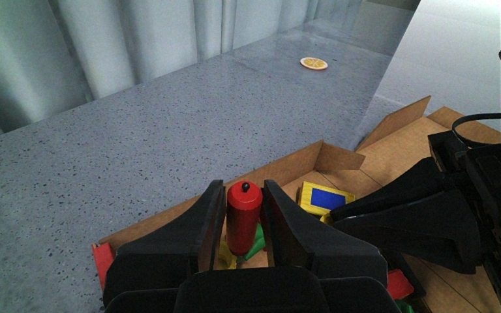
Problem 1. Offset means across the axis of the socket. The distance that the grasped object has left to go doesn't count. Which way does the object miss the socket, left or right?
right
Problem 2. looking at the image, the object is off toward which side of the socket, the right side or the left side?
the right side
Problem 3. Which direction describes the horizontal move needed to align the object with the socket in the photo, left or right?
Left
